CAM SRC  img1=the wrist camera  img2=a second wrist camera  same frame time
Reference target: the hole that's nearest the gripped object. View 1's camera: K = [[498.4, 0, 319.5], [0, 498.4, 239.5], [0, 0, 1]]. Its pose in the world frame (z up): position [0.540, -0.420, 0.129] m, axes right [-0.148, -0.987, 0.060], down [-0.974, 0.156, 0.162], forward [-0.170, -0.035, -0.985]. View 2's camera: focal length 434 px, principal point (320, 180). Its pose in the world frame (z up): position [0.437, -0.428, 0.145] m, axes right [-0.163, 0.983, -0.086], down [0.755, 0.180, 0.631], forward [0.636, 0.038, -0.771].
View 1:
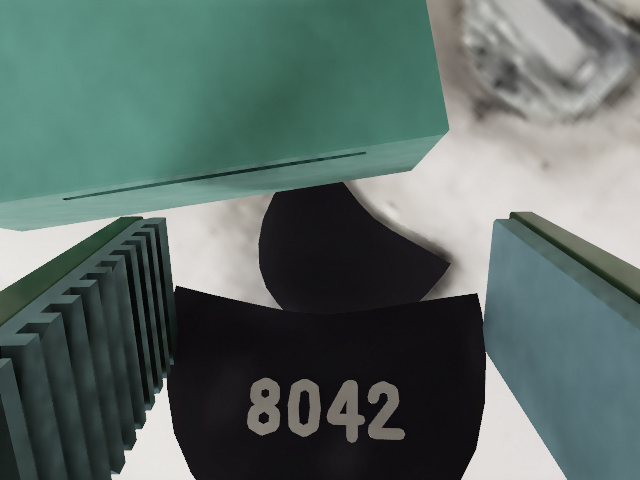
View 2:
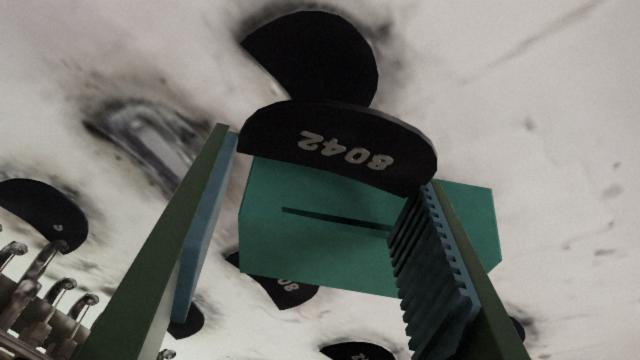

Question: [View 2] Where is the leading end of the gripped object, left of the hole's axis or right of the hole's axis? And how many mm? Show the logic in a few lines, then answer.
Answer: Leading end at (323, 175), hole at (360, 223)
Gap along the axis ≈ 22.6 mm
Pushed straight in, it lands at (313, 215)
Its miss has a component of 47.1 px left
Scale that way ≈ 2.95 px/mm
Offset = 47.1 / 2.95 = 16.0 mm
Final answer: left, 16.0 mm
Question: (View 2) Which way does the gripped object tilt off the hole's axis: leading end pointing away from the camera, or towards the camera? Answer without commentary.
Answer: away
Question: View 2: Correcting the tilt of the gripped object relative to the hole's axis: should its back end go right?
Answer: no
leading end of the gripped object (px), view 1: (326, 287)
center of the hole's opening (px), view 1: (215, 175)
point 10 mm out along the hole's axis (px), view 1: (224, 231)
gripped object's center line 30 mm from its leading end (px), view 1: (320, 476)
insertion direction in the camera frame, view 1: [-0.16, -0.98, 0.07]
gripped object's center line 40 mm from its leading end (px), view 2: (379, 114)
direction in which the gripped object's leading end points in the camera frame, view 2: [-0.29, 0.32, 0.90]
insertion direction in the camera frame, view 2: [-0.14, 0.58, 0.80]
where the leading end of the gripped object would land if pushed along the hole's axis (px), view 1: (306, 161)
